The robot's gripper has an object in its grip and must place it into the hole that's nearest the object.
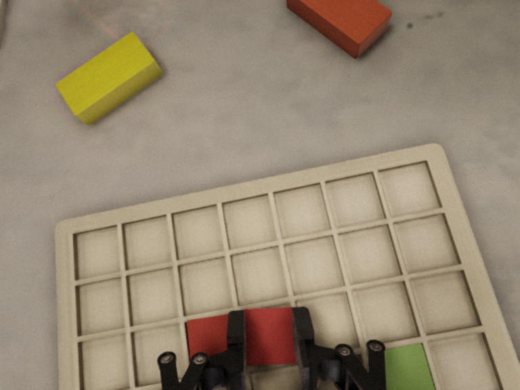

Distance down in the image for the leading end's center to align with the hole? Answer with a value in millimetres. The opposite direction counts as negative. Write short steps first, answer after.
Leading end at [269, 335], hole at [269, 334]
Gap along the axis ≈ 2.4 mm
Pushed straight in, it lands at [269, 334]
Its miss has a component of 0.1 px up in the image
Scale that way ≈ 2.12 px/mm
Offset = 0.1 / 2.12 = 0.0 mm
Answer: 0.0
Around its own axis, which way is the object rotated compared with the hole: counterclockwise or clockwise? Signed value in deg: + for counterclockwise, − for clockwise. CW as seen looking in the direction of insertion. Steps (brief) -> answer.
Across its leading end, its midline runs from [243, 336] to [294, 333]
Matched to the hole, that would run from [243, 340] to [294, 329]
So it's rolled about 8° clockwise
Answer: -8
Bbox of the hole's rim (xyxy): [238, 302, 301, 367]
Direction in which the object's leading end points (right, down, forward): [-0.01, 0.26, 0.97]
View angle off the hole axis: 9°
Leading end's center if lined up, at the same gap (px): [268, 335]
